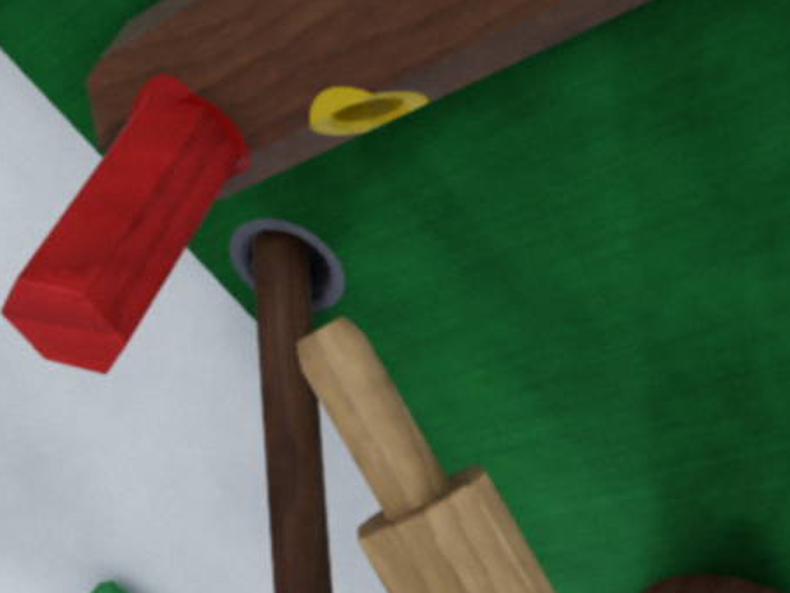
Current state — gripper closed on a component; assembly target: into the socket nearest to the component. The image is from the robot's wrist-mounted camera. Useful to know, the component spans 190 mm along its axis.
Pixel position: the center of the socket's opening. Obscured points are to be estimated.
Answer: (368, 113)
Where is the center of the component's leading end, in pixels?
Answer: (319, 328)
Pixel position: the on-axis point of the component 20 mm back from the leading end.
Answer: (409, 484)
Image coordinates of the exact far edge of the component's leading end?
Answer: (319, 328)
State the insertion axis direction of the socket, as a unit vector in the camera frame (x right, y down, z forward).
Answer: [-0.21, -0.97, 0.09]
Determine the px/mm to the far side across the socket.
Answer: 2.5
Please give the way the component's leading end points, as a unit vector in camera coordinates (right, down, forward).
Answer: [-0.49, -0.87, -0.06]
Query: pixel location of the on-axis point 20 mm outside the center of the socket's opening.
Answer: (405, 279)
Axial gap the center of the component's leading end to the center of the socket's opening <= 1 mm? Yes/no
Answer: no
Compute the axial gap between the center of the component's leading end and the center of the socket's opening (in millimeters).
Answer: 24
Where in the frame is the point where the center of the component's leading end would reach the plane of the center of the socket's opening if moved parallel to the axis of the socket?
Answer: (275, 119)
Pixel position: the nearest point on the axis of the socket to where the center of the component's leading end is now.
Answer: (412, 314)
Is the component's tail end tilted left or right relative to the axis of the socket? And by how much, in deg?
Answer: 18° right
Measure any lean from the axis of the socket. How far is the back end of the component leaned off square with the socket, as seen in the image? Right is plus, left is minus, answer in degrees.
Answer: 18°
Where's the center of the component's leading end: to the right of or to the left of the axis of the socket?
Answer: left
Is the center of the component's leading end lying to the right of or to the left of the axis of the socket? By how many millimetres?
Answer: 11 mm left
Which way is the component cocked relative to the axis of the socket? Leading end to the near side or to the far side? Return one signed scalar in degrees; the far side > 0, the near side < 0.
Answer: -8
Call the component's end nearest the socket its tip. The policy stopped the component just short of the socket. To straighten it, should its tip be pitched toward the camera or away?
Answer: Its tip should be pitched away from the camera.
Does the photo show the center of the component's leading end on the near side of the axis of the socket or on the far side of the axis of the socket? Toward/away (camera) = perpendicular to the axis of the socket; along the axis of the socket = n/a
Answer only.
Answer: near side
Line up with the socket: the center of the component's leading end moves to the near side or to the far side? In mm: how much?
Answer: 5 mm to the far side
